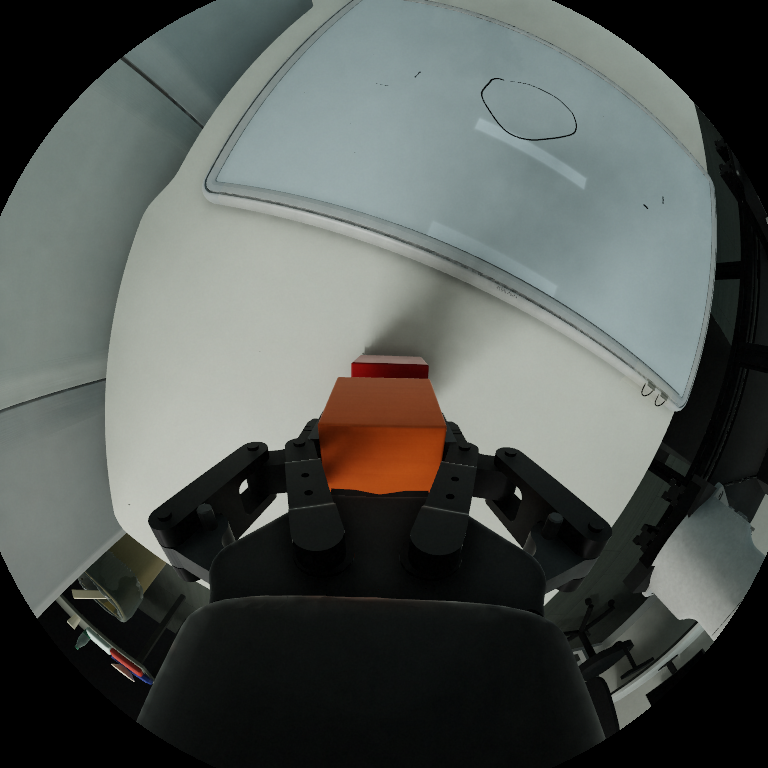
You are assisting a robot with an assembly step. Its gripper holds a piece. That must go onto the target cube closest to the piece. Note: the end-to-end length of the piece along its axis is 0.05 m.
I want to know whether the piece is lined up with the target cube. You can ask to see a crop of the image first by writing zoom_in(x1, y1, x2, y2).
zoom_in(310, 300, 480, 470)
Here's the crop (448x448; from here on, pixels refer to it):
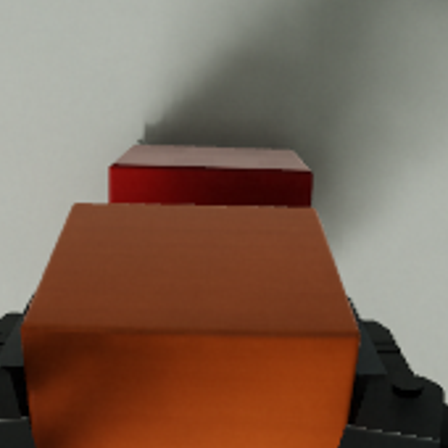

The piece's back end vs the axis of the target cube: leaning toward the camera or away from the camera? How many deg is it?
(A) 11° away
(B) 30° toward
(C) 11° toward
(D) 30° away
A

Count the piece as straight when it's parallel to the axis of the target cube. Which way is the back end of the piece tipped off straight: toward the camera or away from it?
The back end is tipped away from the camera.

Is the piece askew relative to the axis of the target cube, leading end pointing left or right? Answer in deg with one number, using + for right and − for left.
-2

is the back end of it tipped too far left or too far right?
right

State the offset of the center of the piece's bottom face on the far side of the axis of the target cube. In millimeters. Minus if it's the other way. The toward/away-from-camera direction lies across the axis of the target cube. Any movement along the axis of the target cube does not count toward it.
3

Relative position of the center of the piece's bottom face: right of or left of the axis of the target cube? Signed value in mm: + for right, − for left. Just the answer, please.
-3

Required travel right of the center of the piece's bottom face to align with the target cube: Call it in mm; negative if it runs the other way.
3

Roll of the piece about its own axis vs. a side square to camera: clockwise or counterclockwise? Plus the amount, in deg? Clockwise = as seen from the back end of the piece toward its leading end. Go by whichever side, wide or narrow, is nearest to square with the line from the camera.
1° counterclockwise

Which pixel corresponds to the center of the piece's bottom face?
(192, 310)

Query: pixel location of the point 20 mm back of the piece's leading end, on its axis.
(190, 361)

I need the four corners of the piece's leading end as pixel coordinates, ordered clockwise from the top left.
(71, 200), (317, 205), (298, 404), (83, 400)

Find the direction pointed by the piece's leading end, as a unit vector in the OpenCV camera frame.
[0.01, -0.39, 0.92]

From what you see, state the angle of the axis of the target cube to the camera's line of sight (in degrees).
15

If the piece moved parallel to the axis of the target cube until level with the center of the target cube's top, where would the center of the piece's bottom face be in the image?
(196, 278)

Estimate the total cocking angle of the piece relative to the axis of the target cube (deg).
12
